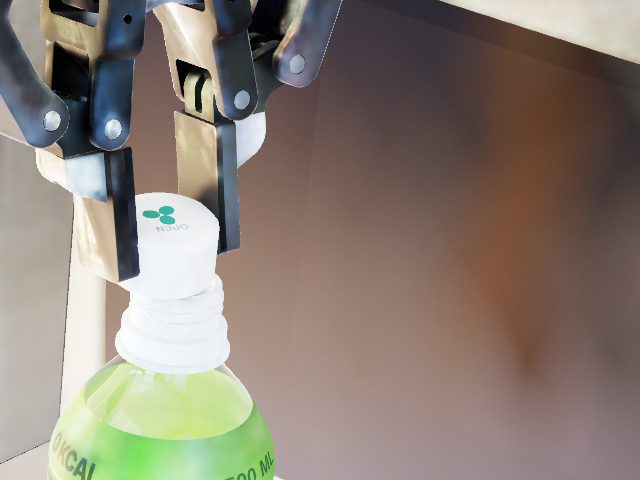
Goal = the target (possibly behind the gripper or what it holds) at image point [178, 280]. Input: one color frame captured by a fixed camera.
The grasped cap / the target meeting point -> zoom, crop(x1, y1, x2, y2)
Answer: crop(70, 170, 290, 390)
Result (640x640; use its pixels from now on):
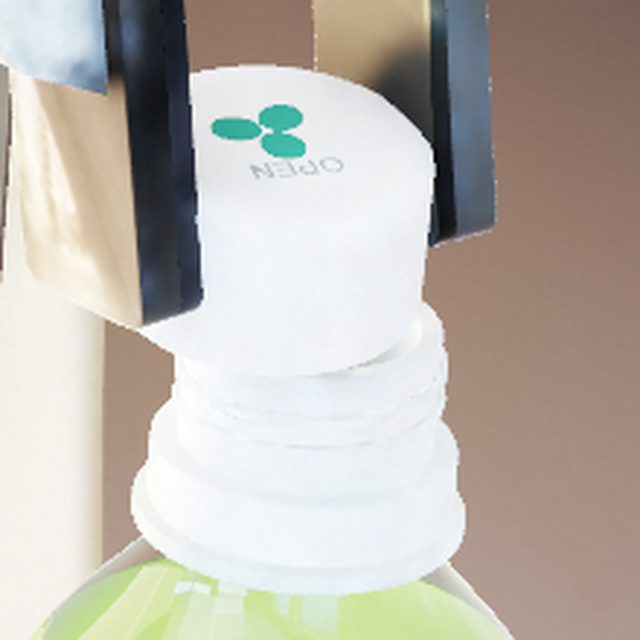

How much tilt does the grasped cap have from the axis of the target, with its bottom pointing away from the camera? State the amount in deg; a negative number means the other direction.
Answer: 7.3

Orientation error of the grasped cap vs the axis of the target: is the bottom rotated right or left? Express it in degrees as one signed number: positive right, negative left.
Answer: -1.0

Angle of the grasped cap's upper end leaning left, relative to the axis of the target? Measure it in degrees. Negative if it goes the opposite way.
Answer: -1.0

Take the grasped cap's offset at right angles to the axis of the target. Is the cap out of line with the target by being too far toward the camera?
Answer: Yes

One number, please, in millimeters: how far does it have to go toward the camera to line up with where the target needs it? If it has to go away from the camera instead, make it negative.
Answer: -7.0 mm
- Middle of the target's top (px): (315, 320)
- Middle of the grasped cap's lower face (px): (262, 295)
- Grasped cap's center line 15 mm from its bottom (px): (277, 162)
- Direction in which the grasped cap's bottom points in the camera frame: [-0.12, 0.84, 0.52]
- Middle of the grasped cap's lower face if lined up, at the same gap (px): (320, 269)
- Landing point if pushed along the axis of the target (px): (258, 346)
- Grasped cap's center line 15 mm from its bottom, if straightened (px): (275, 152)
